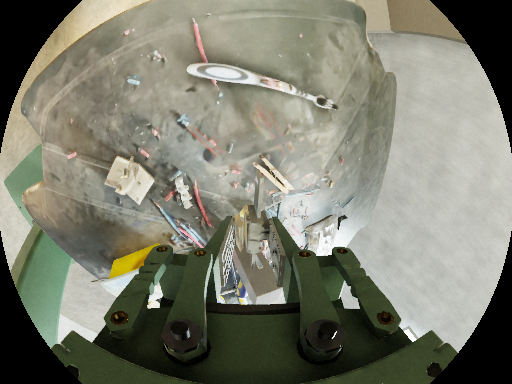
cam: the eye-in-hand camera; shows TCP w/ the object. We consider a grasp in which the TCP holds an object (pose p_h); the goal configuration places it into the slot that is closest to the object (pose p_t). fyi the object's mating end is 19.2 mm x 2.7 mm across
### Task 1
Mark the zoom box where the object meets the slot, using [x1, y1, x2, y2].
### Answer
[190, 200, 310, 320]
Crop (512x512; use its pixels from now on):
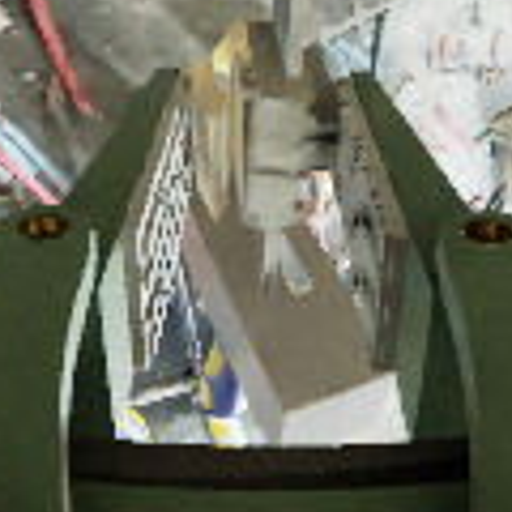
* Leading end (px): (263, 263)
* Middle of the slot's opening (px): (285, 258)
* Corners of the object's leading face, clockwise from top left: (253, 237), (262, 236), (273, 291), (264, 292)
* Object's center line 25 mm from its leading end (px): (267, 192)
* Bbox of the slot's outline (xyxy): [264, 228, 310, 289]
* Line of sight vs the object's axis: 40.6 deg
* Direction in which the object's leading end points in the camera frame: [-0.06, 0.89, 0.45]
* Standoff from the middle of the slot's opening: 23.0 mm
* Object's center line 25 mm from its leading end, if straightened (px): (268, 200)
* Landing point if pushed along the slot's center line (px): (259, 310)
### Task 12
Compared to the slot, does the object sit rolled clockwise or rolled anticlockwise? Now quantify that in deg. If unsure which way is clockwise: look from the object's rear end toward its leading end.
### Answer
Clockwise, 13.9 deg
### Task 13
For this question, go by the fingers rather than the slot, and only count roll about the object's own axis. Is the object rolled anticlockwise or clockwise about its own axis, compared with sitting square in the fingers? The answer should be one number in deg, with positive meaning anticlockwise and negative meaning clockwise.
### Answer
8.8
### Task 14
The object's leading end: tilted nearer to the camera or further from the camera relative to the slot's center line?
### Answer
Nearer
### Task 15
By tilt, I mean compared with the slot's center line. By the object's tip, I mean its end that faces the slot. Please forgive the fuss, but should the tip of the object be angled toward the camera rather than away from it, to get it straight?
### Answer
No
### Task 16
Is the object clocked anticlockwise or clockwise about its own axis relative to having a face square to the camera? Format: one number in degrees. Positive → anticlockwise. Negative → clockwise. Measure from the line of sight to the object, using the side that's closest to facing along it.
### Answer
11.5
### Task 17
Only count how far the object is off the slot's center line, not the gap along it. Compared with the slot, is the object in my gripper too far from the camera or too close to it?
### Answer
It's too close to the camera.
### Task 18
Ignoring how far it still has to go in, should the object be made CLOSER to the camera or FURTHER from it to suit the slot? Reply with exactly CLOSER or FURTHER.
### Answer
FURTHER
